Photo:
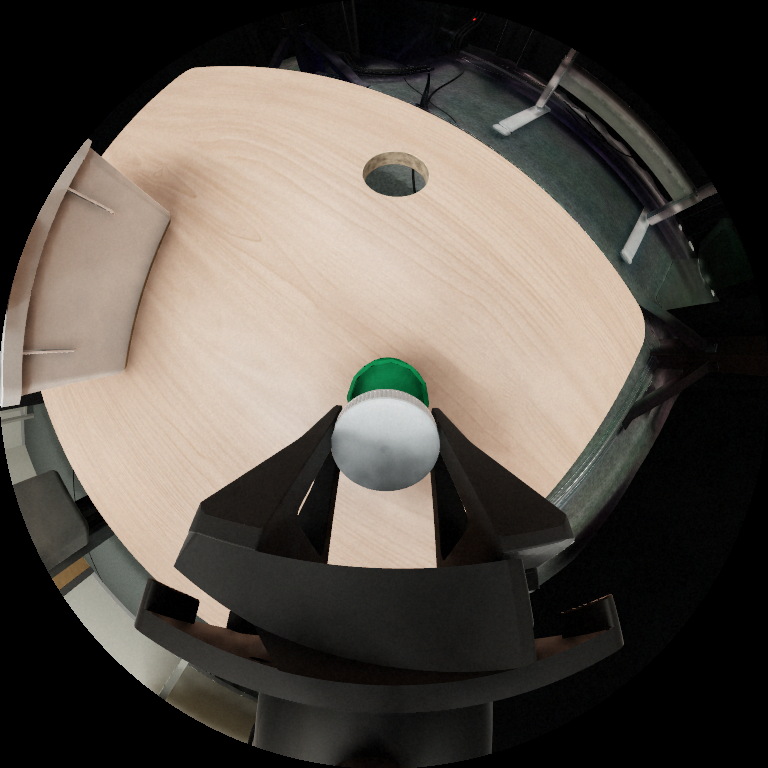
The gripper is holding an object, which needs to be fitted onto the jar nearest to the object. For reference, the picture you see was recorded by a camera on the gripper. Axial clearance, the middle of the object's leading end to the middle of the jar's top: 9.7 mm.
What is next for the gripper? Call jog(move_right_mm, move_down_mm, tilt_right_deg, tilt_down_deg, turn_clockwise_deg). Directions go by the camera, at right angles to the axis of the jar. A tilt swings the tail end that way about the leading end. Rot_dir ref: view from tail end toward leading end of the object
jog(0.9, -13.4, 1, -13, 0)
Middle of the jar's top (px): (387, 401)
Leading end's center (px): (385, 438)
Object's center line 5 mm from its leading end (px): (385, 444)
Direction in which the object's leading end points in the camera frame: [0.03, -0.30, 0.95]
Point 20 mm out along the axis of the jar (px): (388, 409)
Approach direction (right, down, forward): [0.01, -0.08, 1.00]
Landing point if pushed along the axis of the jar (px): (385, 431)
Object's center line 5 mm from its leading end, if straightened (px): (385, 441)
